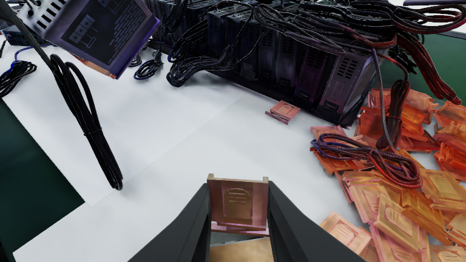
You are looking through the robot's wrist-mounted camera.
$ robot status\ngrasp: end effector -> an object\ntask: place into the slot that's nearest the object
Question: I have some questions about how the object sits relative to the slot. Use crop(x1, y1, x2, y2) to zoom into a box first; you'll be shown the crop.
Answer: crop(170, 102, 330, 262)
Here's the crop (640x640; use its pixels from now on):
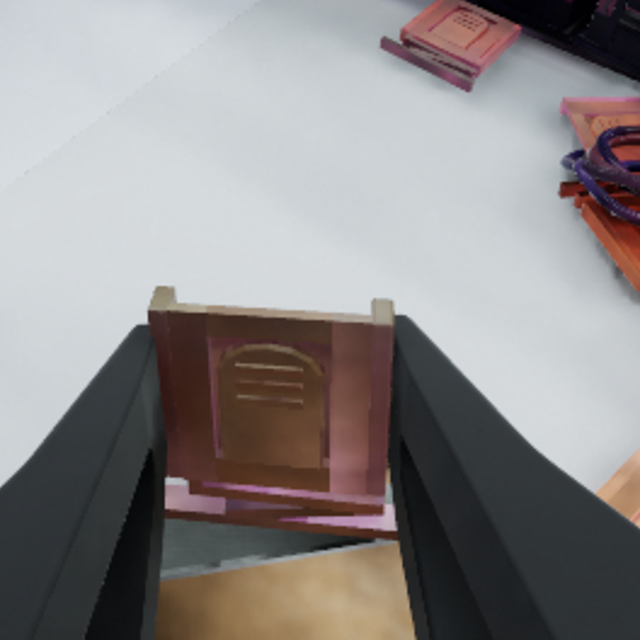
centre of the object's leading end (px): [276, 516]
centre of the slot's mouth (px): [255, 531]
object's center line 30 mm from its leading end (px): [271, 344]
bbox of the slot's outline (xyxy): [122, 485, 393, 582]
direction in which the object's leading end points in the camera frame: [0.03, 0.90, 0.44]
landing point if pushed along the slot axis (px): [276, 532]

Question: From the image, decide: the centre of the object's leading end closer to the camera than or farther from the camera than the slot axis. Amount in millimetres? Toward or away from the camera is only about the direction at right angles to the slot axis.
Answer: 0 mm

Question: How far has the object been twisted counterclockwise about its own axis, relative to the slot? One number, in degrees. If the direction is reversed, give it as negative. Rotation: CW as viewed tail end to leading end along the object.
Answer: -16

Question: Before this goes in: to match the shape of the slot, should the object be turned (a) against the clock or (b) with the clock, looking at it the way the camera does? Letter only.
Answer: a

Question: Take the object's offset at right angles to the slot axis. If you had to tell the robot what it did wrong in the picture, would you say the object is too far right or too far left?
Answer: I'd say it's too far right.

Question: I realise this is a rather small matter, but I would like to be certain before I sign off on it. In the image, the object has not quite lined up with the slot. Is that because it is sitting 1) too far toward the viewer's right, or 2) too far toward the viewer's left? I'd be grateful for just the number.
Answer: 1

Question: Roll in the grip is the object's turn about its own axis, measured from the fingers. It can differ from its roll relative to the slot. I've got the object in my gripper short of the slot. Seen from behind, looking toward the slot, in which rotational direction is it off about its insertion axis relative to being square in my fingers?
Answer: Clockwise
